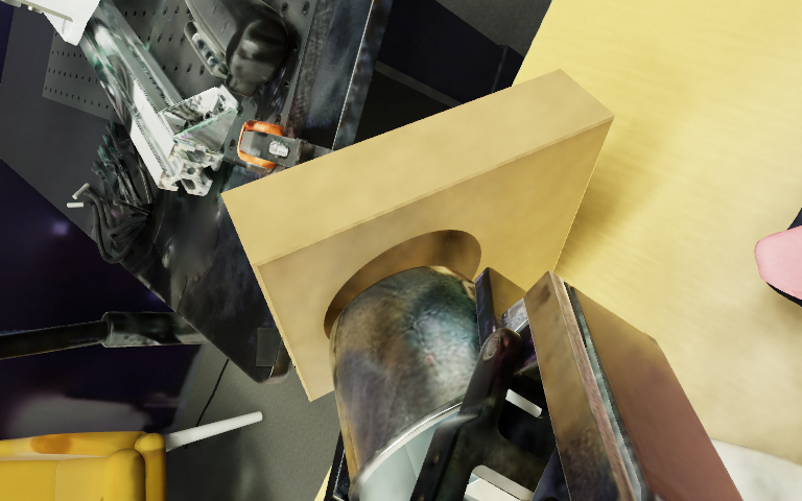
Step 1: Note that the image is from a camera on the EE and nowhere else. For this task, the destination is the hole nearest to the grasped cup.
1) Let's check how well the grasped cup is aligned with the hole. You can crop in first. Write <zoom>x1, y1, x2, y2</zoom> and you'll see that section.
<zoom>240, 190, 540, 490</zoom>
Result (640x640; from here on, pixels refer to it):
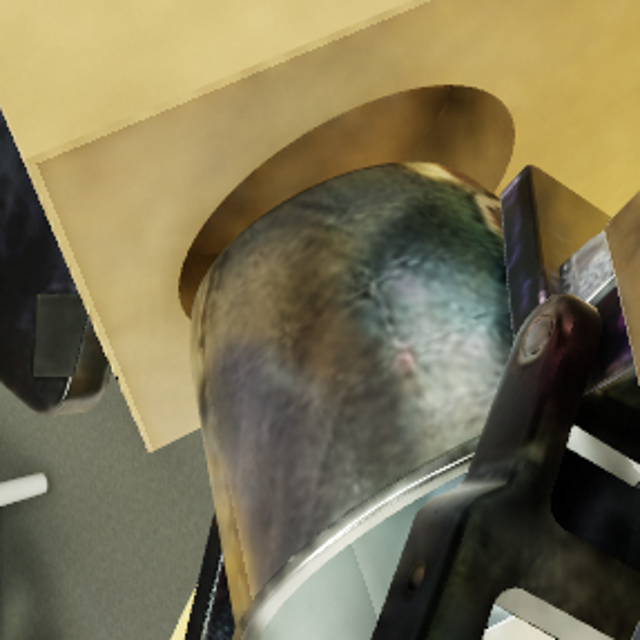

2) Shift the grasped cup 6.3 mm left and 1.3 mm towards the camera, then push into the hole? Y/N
No. That move goes the wrong way. Swing the grasped cup's back end 3.5 degrees right and 5.4 degrees away from the camera, pivoting on its leading end. Move the grasped cup 6.3 mm right and 1.3 mm towards the camera. Then push it straight in.
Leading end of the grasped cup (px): (341, 268)
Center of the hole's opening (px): (354, 221)
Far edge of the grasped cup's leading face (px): (381, 330)
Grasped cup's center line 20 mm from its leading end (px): (388, 359)
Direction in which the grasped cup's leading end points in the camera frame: [-0.39, -0.70, 0.60]
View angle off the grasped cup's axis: 59.0 degrees
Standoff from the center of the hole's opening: 5.8 mm
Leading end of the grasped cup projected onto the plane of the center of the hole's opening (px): (326, 243)
